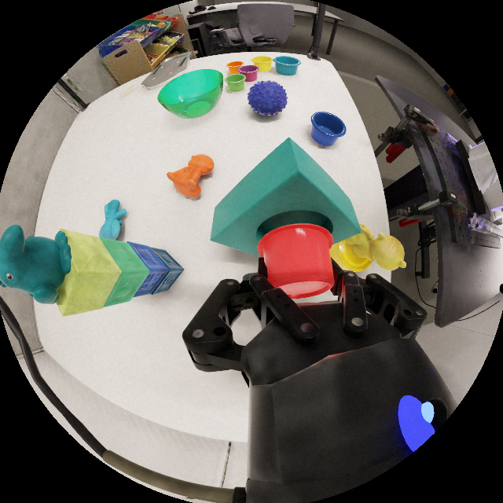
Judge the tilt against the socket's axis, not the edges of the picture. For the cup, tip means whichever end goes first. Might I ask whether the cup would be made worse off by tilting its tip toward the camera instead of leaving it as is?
No

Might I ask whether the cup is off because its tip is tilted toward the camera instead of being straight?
No

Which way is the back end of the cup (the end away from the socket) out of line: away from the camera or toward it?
Toward it
